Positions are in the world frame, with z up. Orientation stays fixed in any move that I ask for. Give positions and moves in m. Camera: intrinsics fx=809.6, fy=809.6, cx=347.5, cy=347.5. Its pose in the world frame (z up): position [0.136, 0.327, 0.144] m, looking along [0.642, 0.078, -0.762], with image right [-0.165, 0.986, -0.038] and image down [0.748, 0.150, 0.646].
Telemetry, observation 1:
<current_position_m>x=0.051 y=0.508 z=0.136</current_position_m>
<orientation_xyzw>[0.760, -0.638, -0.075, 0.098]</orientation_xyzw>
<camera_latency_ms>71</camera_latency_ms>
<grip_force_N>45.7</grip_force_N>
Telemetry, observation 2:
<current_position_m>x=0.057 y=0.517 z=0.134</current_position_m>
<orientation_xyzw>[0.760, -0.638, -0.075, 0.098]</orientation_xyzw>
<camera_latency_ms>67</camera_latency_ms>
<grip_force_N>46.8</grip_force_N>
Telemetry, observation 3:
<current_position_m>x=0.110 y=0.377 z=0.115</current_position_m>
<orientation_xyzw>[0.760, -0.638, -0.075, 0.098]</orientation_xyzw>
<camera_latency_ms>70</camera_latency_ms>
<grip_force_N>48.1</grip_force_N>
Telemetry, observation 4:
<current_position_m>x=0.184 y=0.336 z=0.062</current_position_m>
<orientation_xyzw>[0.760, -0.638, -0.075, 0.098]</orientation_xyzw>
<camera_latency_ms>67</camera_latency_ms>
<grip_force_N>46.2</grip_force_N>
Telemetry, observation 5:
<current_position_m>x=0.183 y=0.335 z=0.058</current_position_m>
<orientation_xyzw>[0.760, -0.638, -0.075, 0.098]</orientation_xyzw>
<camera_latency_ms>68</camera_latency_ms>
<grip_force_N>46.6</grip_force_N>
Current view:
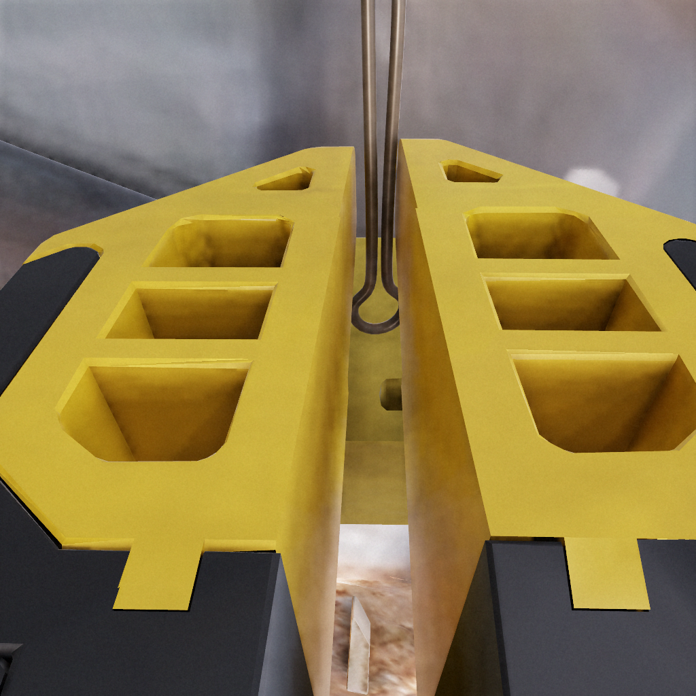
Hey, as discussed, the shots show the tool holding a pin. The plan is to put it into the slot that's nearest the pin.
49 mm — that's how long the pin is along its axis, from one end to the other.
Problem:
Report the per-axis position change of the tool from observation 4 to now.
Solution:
x=-0.001 y=-0.001 z=-0.004
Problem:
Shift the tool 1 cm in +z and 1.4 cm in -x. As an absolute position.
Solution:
x=0.169 y=0.335 z=0.068
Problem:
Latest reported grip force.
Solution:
46.6 N
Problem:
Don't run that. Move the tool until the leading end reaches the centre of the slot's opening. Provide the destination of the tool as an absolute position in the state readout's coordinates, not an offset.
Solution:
x=0.197 y=0.344 z=0.054
